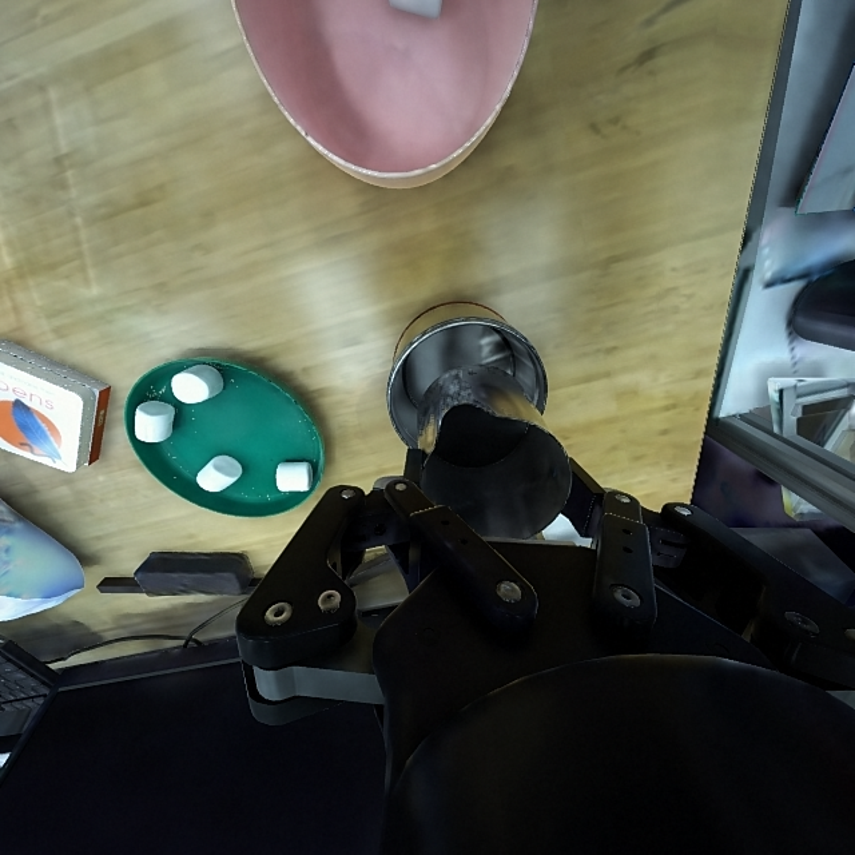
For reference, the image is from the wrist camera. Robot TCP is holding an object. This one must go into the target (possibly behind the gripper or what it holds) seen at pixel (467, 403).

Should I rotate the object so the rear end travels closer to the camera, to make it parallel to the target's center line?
no
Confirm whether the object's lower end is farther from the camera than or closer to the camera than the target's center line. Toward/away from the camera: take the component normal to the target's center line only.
farther
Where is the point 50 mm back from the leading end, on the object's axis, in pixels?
(483, 452)
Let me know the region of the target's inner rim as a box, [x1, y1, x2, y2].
[390, 324, 544, 465]
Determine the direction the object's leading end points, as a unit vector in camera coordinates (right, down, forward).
[0.02, -0.38, 0.92]
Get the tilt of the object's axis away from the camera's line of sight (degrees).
22.1°
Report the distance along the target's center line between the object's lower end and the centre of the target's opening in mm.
7.8 mm
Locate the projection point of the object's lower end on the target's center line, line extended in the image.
(469, 408)
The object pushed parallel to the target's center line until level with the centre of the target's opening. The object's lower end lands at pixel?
(471, 415)
